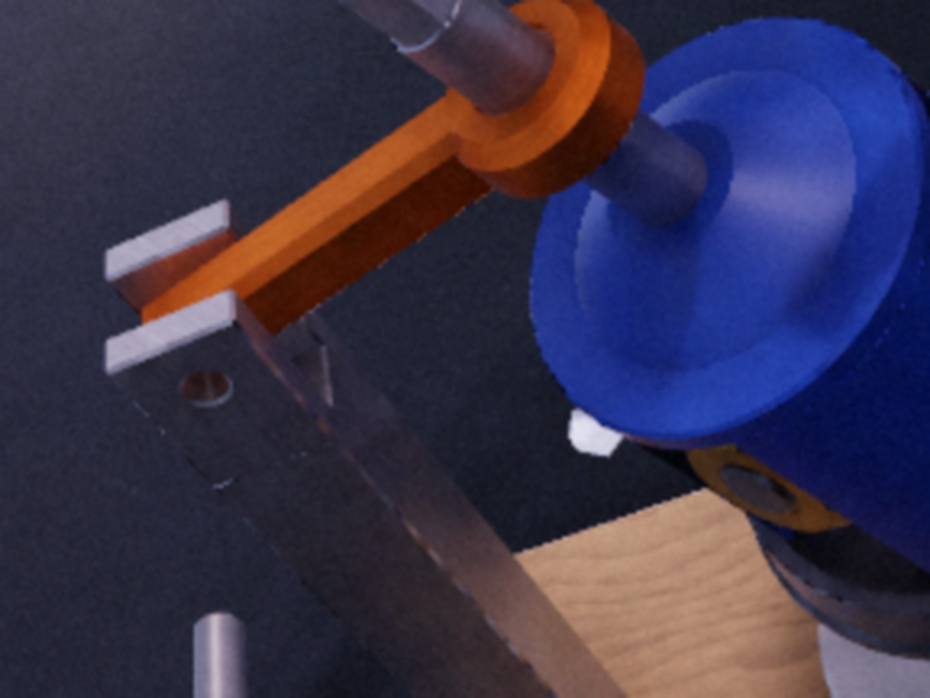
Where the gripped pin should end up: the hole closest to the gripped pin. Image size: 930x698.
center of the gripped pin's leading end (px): (219, 622)
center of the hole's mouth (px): (205, 388)
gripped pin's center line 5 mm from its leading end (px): (220, 660)
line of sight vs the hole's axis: 51°
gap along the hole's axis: 35 mm
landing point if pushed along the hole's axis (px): (208, 384)
